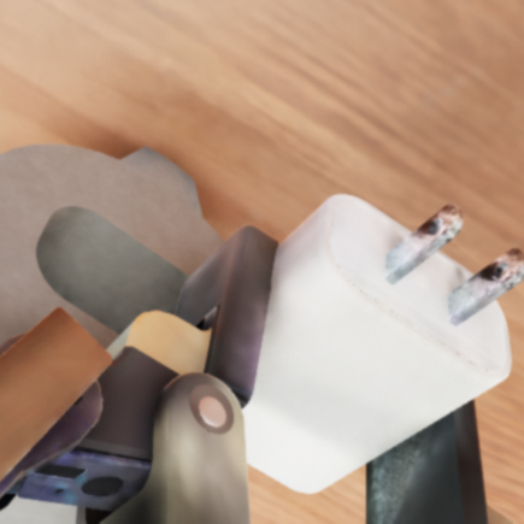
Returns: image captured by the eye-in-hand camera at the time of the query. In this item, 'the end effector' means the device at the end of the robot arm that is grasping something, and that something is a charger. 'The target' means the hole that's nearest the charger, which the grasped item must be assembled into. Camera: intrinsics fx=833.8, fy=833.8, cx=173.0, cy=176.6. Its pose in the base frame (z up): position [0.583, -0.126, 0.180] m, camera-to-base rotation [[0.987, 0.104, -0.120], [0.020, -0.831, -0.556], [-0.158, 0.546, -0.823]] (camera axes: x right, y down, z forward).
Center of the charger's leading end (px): [251, 410]
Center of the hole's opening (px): [130, 286]
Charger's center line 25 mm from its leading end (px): [333, 348]
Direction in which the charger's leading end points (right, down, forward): [-0.52, 0.60, 0.61]
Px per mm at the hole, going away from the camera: 3.2
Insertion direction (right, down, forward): [-0.58, 0.63, 0.53]
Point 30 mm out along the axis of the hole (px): [220, 194]
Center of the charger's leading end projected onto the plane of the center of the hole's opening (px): [244, 416]

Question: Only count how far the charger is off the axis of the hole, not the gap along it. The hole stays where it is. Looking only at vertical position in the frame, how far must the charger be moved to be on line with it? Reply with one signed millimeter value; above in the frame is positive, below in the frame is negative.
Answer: +33.8 mm

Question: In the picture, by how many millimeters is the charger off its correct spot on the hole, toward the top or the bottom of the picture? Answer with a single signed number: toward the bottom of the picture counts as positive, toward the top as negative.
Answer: +33.8 mm

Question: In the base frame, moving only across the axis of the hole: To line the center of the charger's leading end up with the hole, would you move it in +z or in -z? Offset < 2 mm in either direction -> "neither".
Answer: -z

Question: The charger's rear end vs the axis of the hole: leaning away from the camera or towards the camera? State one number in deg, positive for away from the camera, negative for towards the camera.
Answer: -6

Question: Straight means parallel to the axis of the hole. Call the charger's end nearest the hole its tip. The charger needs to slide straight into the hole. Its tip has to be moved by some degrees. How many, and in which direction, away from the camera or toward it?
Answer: 6 degrees, toward the camera.

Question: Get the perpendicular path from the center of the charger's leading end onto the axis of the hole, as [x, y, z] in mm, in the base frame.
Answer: [-25.3, 17.4, -14.2]

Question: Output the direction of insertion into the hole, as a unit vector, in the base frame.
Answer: [-0.57, -0.82, 0.00]
